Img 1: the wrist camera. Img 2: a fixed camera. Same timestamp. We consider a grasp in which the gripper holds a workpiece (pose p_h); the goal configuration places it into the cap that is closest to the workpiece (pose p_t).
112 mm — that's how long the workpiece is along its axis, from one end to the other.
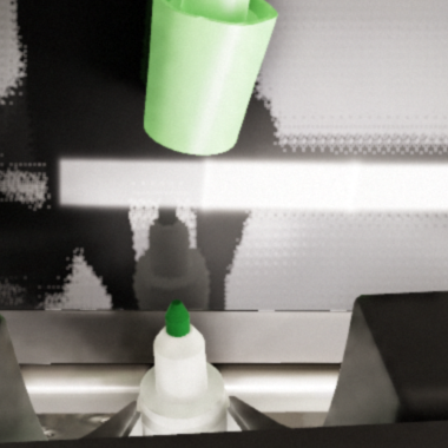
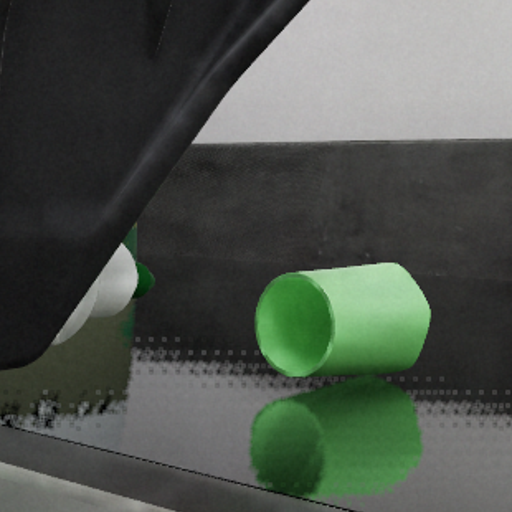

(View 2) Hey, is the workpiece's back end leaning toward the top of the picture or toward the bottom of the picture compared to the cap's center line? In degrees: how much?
Up, 3 degrees
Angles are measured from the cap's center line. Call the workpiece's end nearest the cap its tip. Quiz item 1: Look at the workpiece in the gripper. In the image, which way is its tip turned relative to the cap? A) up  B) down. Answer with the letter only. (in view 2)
B
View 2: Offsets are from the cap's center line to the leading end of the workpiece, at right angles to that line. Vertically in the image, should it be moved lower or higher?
Lower
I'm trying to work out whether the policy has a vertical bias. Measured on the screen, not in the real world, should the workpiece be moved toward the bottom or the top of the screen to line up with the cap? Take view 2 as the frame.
Bottom
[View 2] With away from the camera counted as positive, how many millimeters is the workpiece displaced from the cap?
-3.0 mm
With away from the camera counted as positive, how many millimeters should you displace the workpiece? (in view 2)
3.0 mm
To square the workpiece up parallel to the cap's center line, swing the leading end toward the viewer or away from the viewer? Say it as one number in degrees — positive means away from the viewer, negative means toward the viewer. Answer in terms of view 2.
-13
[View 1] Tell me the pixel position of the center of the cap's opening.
[190, 130]
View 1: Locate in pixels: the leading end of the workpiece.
[176, 301]
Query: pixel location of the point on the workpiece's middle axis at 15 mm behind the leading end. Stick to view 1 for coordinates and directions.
[180, 368]
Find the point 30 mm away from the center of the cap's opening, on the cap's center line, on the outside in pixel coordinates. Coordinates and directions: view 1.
[162, 272]
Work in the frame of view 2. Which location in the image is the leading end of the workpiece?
[150, 281]
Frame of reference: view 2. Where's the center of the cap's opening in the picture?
[293, 325]
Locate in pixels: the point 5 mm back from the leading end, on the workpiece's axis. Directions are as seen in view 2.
[125, 279]
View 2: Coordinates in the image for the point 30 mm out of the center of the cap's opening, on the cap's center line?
[139, 336]
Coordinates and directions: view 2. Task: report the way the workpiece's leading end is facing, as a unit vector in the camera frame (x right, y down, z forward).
[0.48, 0.02, 0.88]
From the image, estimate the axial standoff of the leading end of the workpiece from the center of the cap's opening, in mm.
30.6 mm
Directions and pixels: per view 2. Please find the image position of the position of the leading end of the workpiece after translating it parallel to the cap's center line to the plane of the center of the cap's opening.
[307, 279]
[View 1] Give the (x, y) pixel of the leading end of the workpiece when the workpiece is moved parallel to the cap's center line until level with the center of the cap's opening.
[207, 153]
